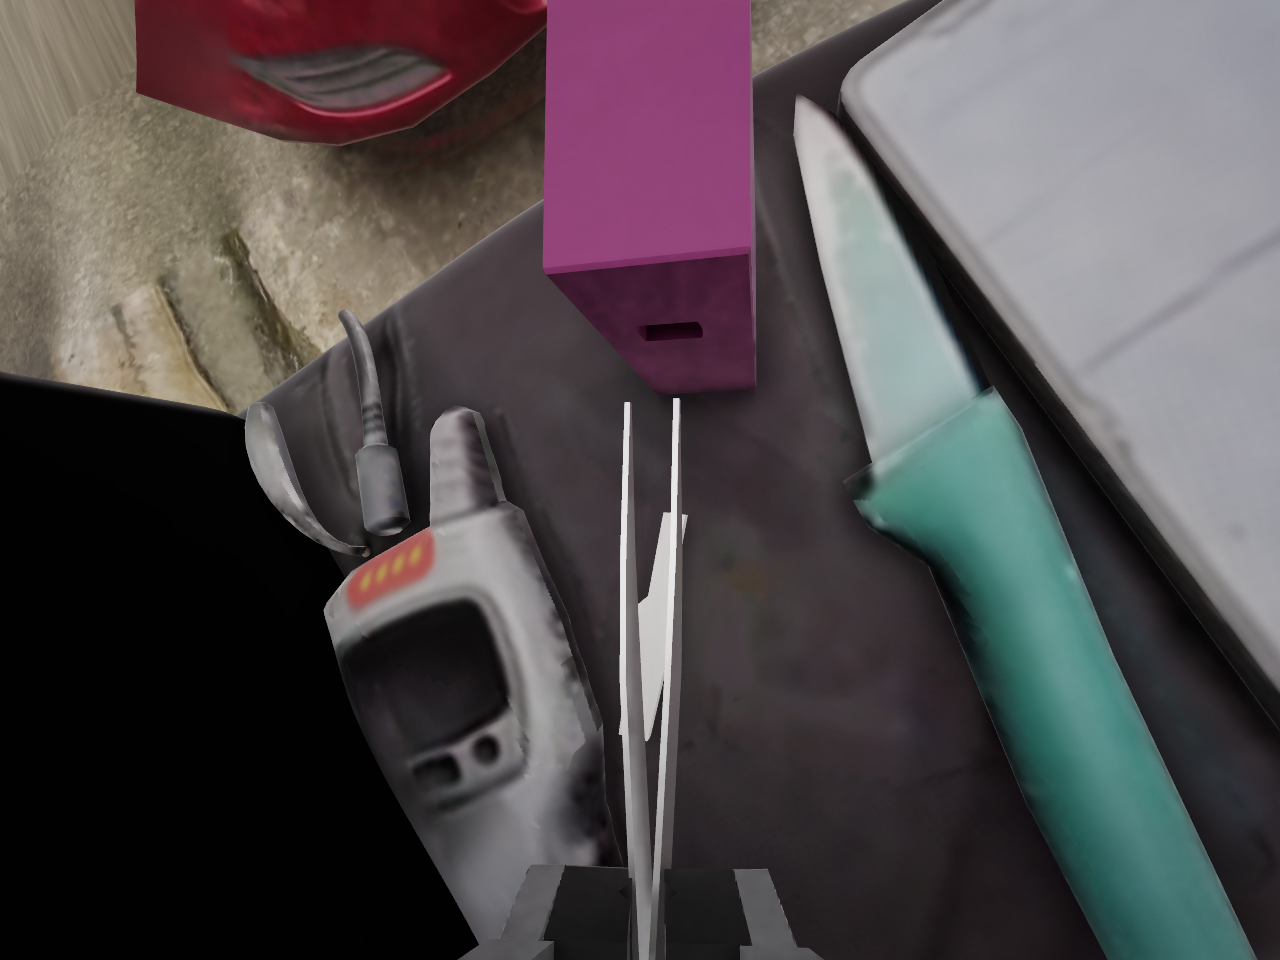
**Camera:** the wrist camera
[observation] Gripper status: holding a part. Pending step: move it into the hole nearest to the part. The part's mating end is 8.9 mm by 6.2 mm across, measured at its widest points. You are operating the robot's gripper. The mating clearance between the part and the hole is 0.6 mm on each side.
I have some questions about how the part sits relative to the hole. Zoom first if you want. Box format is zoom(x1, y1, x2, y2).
zoom(400, 170, 790, 560)
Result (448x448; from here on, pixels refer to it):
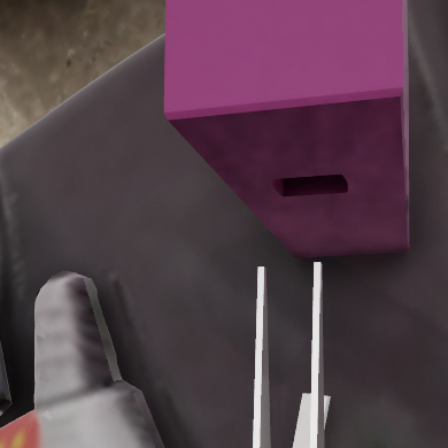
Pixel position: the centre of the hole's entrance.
(310, 186)
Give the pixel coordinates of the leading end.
(289, 265)
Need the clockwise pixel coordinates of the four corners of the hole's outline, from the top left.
(268, 179), (344, 173), (350, 192), (280, 197)
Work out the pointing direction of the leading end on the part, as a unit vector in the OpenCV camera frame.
[0.00, -0.99, 0.16]
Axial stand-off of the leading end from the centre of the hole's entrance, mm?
10.6 mm
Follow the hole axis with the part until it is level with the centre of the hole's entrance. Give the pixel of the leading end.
(290, 190)
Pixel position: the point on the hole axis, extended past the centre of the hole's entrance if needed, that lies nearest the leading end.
(310, 262)
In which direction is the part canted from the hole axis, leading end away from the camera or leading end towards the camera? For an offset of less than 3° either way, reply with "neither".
Away
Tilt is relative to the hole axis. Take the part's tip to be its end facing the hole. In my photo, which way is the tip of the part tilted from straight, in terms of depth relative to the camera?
Away from the camera
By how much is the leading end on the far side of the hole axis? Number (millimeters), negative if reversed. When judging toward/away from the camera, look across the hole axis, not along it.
1.9
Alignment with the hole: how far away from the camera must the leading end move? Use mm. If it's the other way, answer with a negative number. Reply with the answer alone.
-1.9
